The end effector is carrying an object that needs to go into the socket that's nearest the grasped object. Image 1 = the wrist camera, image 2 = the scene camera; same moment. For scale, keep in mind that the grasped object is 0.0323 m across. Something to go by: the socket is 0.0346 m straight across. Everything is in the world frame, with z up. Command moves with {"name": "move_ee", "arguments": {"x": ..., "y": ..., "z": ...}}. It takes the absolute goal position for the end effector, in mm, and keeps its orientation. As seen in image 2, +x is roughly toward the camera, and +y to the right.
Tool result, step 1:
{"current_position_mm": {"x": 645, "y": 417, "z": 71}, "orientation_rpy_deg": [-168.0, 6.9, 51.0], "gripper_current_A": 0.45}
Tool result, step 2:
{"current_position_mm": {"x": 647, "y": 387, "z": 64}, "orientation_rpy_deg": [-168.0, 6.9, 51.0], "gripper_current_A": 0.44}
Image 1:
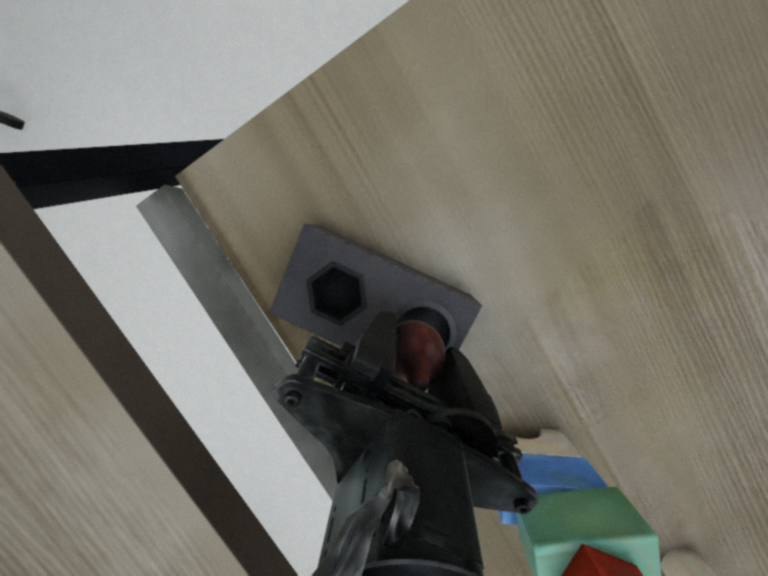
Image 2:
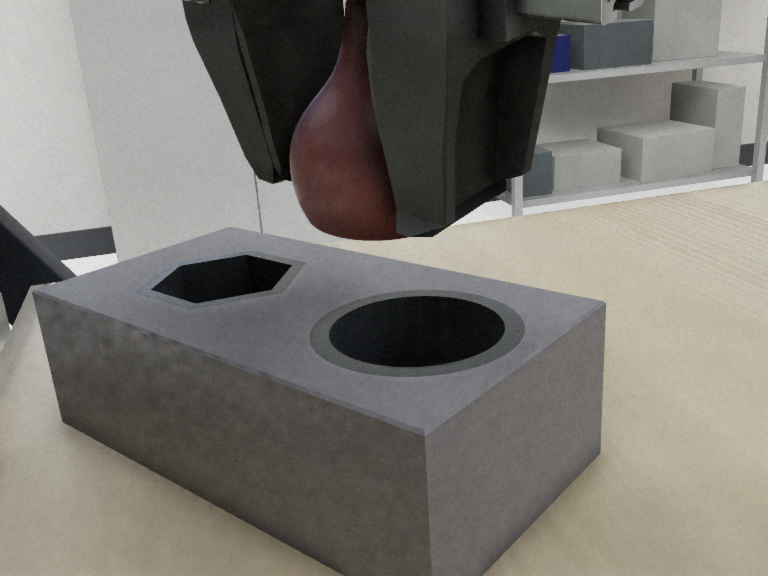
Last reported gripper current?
0.44 A

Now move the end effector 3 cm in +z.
{"name": "move_ee", "arguments": {"x": 647, "y": 387, "z": 94}}

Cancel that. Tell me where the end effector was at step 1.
{"x": 645, "y": 417, "z": 71}
